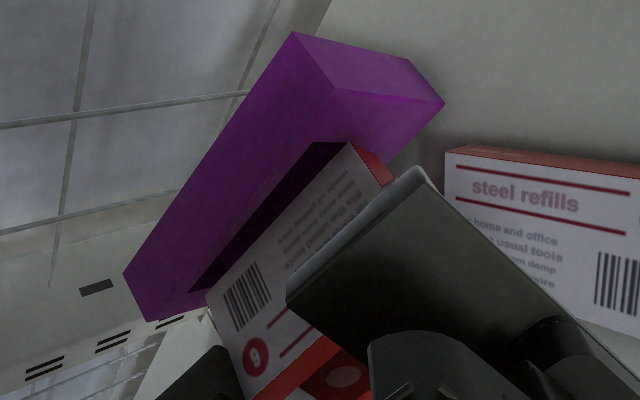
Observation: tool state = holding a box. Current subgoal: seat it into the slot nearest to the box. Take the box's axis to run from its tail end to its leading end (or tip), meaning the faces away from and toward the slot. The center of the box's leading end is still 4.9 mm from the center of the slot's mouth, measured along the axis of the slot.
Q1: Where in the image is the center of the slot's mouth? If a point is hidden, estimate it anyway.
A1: [263, 223]
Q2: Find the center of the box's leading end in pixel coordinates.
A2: [286, 227]
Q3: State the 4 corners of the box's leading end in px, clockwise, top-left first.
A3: [348, 139], [377, 154], [236, 300], [203, 295]
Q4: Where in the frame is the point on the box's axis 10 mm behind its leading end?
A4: [300, 254]
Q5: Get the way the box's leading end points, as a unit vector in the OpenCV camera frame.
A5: [-0.41, -0.70, 0.58]
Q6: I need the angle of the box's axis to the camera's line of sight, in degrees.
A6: 55 deg
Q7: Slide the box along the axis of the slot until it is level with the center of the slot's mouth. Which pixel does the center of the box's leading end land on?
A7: [278, 214]
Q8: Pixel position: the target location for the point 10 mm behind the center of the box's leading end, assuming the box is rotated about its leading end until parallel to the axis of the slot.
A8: [304, 256]
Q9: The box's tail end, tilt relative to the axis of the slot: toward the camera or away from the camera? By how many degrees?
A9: Toward, 15 deg
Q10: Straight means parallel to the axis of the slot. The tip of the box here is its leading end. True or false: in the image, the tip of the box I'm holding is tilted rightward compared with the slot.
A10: True
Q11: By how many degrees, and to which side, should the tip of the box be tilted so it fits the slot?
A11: 4° to the left
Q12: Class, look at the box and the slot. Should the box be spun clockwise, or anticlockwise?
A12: anticlockwise
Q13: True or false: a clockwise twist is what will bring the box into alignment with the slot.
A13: False
